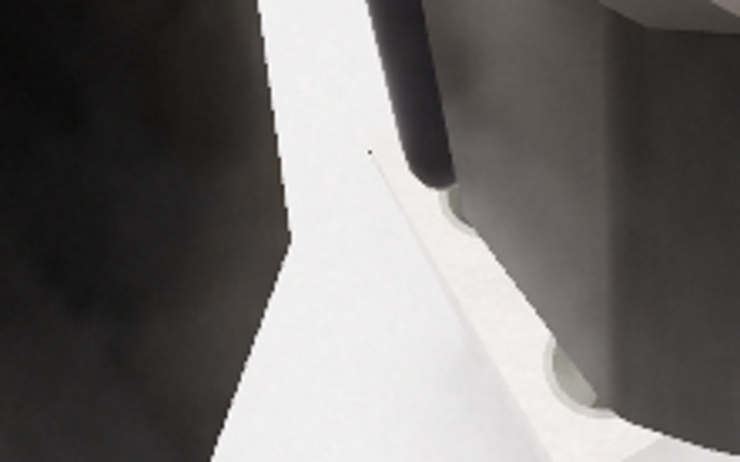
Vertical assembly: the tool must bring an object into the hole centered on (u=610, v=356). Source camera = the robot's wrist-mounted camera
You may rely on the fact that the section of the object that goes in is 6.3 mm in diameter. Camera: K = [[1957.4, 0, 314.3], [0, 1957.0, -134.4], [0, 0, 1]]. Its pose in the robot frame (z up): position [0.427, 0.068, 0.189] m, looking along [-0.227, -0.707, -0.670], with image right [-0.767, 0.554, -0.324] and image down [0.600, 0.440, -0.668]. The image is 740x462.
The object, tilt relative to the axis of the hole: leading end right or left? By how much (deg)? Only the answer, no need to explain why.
8.9° left
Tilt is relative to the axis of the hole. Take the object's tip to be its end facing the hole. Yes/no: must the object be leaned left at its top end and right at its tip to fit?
yes
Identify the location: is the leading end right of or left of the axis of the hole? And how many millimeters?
7 mm left
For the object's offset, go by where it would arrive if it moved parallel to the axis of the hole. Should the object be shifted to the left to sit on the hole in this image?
No
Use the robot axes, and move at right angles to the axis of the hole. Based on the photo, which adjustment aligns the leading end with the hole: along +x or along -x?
-x
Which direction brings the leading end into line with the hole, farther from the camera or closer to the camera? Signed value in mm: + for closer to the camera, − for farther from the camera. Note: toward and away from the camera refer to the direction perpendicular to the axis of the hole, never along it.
15
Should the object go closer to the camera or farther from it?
Closer
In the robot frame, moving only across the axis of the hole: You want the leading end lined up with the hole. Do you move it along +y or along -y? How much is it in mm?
16 mm +y
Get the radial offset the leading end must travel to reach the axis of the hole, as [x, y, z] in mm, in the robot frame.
[-1.5, 16.1, 0.0]
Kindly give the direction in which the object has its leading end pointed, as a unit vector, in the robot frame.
[0.13, -0.10, -0.99]
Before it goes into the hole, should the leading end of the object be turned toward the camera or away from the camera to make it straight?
toward
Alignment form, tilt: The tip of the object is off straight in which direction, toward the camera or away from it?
The tip is off straight by 3.3° away from the camera.
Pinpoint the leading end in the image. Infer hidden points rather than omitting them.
[443, 177]
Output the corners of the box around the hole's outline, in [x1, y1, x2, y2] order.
[552, 303, 668, 410]
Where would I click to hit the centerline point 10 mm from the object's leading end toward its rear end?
[429, 109]
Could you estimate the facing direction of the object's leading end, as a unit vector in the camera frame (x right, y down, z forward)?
[0.16, 0.69, 0.70]
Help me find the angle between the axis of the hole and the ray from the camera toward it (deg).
31.8
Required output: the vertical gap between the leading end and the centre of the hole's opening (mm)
14
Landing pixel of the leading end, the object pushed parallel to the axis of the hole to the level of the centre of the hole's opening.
[484, 259]
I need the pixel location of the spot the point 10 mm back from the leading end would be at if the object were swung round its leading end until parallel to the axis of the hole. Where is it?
[410, 112]
